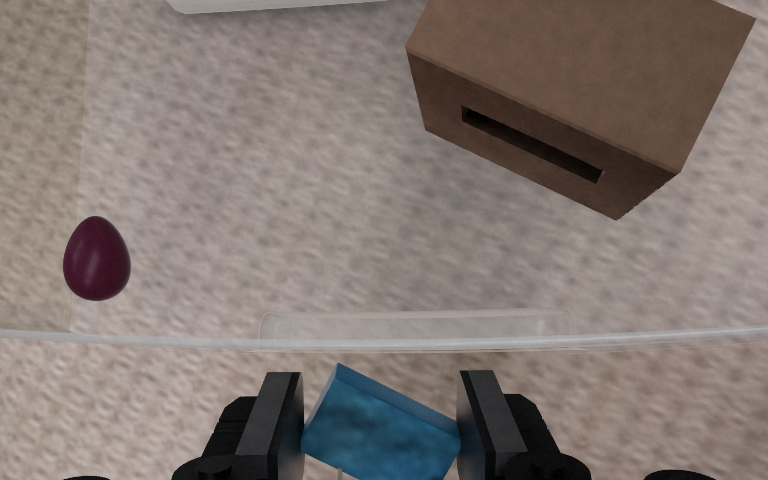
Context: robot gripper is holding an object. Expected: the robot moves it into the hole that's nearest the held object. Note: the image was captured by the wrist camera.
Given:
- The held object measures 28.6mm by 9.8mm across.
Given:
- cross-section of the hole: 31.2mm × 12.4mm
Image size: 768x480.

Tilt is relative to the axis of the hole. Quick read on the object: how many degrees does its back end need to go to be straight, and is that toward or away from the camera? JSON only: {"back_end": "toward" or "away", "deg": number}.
{"back_end": "toward", "deg": 12}
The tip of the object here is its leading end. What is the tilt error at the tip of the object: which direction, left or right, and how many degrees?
Right, 2°
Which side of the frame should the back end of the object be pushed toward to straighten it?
Right
